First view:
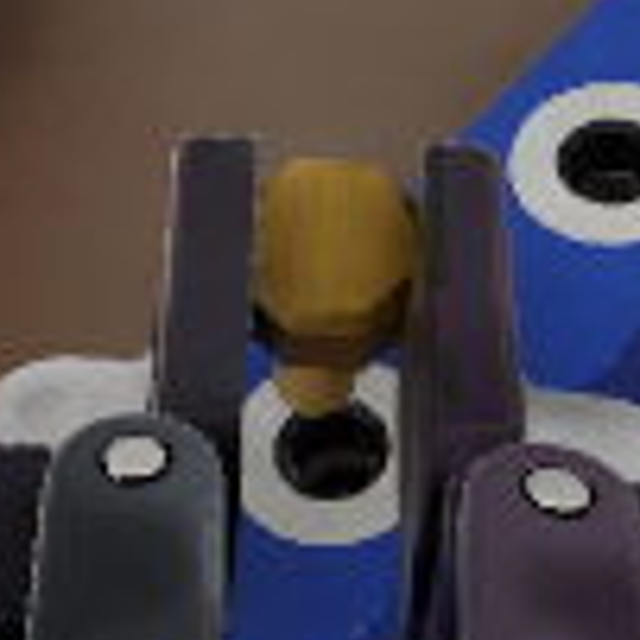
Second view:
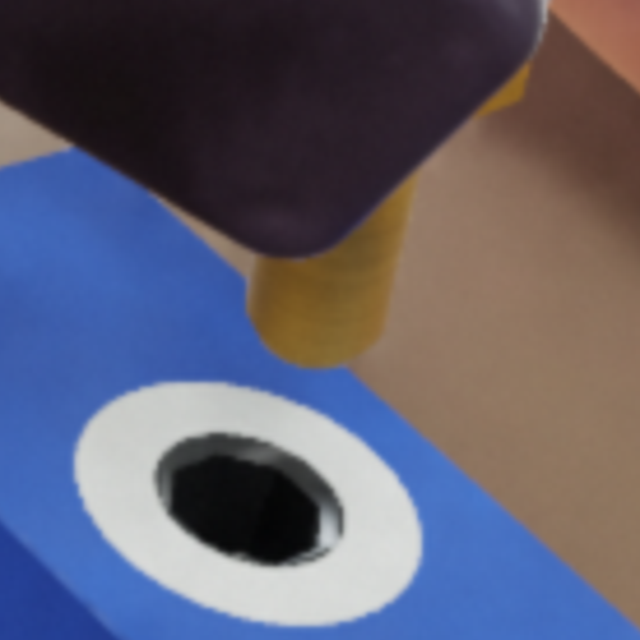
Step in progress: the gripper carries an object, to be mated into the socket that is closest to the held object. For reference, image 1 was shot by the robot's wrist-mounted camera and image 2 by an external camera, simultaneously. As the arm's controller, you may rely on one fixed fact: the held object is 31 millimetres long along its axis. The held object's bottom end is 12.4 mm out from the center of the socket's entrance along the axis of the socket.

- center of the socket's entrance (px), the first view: [331, 448]
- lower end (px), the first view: [313, 384]
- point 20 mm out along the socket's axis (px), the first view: [306, 339]
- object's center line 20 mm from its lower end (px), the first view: [325, 294]
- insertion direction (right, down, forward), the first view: [0.18, 0.59, 0.79]
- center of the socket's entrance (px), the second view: [250, 498]
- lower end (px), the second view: [312, 332]
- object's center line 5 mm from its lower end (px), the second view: [324, 268]
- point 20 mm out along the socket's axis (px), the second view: [355, 227]
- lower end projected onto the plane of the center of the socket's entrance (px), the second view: [249, 494]
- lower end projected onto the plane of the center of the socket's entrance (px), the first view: [328, 449]

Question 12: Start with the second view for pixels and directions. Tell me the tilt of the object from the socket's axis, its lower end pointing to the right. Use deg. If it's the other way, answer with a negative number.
7

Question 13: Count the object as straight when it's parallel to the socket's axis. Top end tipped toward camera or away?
toward
